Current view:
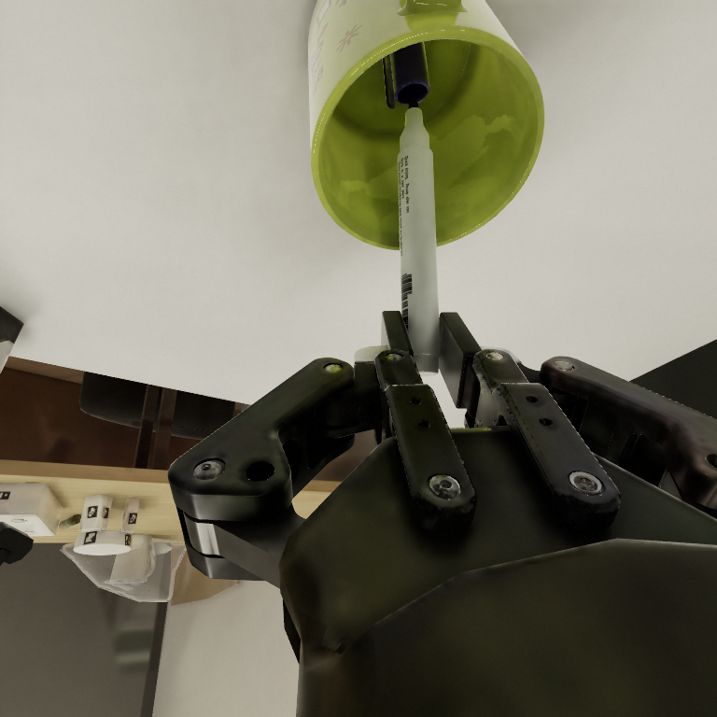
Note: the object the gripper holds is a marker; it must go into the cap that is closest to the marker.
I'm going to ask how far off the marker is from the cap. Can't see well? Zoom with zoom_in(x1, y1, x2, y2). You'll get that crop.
zoom_in(370, 60, 470, 160)
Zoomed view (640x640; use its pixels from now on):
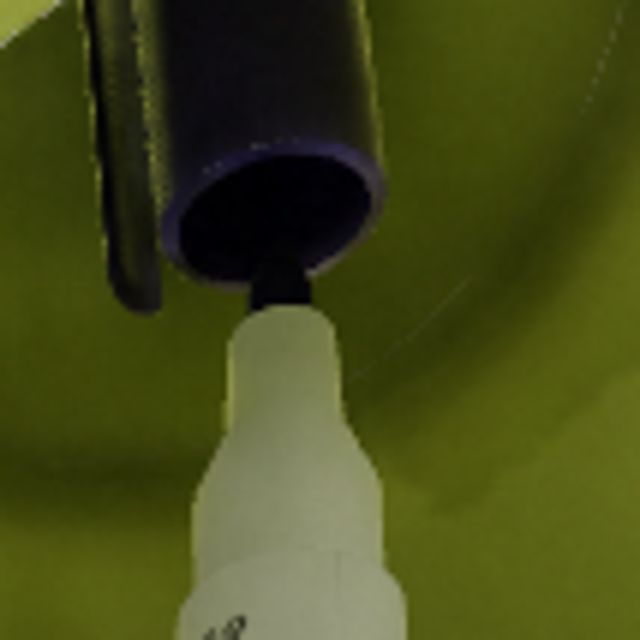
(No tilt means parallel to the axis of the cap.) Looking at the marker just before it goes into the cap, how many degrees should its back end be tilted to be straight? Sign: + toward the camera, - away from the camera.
-9°
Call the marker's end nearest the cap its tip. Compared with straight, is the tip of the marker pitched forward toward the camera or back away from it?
The tip is pitched back away from the camera.
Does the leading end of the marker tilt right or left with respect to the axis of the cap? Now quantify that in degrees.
Right, 5 degrees
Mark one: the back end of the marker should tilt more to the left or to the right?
right
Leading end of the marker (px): [278, 248]
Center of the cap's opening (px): [273, 221]
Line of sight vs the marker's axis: 49 degrees
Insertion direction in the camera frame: [-0.11, -0.99, 0.05]
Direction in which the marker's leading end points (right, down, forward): [0.00, -0.98, 0.18]
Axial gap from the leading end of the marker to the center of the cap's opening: 2.1 mm
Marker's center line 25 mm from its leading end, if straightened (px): [322, 602]
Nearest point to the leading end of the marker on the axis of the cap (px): [277, 250]
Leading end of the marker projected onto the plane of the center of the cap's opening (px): [275, 218]
